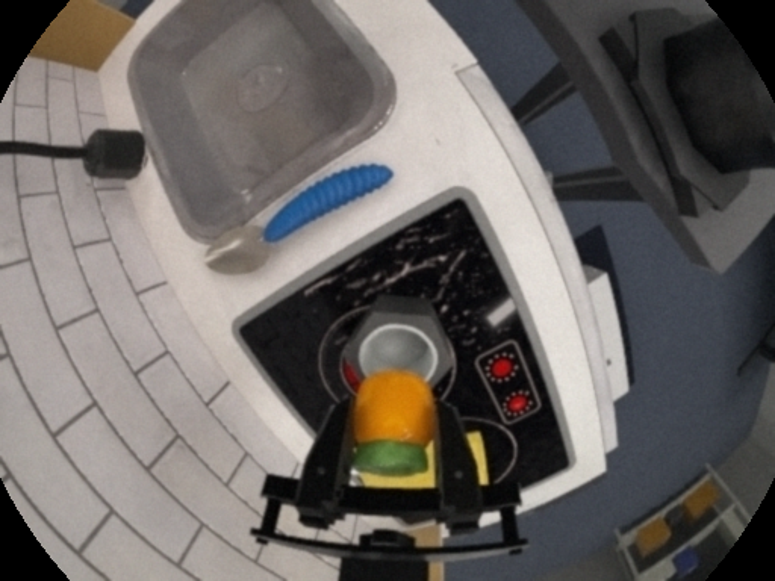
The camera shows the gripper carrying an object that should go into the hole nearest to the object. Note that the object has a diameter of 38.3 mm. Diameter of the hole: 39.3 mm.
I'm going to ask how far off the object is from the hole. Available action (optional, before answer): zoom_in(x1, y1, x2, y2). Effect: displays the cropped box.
zoom_in(270, 260, 520, 510)
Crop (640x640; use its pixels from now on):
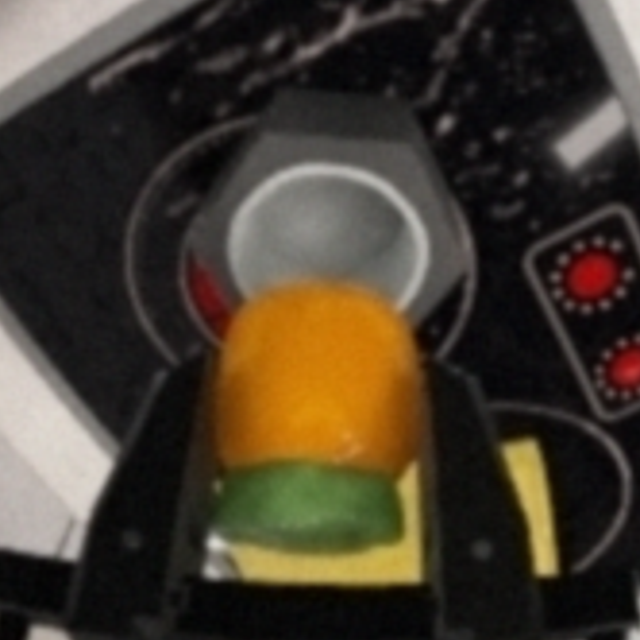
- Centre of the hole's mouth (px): (327, 256)
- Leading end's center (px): (323, 312)
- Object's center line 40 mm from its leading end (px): (311, 509)
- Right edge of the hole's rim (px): (417, 264)
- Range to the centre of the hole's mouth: 16.6 cm
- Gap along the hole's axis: 18 mm
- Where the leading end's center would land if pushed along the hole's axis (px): (328, 267)
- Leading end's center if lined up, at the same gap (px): (323, 299)
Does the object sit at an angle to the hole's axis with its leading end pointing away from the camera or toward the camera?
Toward
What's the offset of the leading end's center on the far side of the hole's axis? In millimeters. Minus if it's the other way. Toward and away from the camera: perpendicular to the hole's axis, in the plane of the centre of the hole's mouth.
3
